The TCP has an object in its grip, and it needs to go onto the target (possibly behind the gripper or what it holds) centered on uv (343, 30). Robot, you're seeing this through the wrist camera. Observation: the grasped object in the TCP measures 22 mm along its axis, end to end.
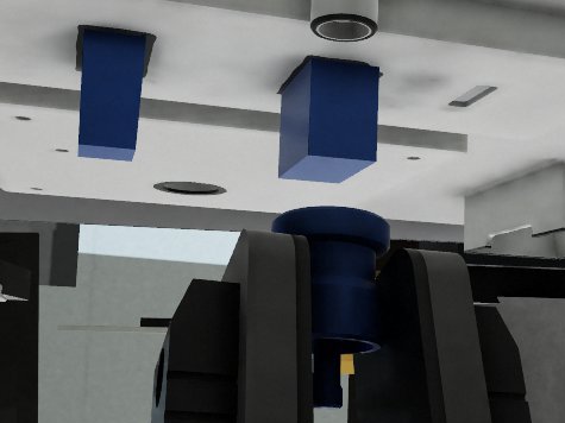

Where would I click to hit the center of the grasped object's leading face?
[330, 223]

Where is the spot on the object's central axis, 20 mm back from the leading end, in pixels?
[326, 389]

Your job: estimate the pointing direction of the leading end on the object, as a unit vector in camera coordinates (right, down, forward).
[0.02, -0.96, 0.27]

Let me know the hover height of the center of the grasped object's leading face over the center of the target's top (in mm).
24.2 mm

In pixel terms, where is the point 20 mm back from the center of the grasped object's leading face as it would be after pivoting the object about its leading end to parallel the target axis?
[325, 390]

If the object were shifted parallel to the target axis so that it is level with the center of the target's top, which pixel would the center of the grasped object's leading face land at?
[337, 31]

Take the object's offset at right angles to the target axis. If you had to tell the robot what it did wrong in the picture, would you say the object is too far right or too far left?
I'd say it's too far left.

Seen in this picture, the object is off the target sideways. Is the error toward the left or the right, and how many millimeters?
Toward the left, 0.8 mm

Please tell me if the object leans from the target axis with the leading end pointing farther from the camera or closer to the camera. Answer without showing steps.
Farther

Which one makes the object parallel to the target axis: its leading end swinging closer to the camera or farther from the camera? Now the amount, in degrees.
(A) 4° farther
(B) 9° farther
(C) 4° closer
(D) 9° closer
D

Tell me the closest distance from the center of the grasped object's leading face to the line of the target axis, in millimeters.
0.9 mm
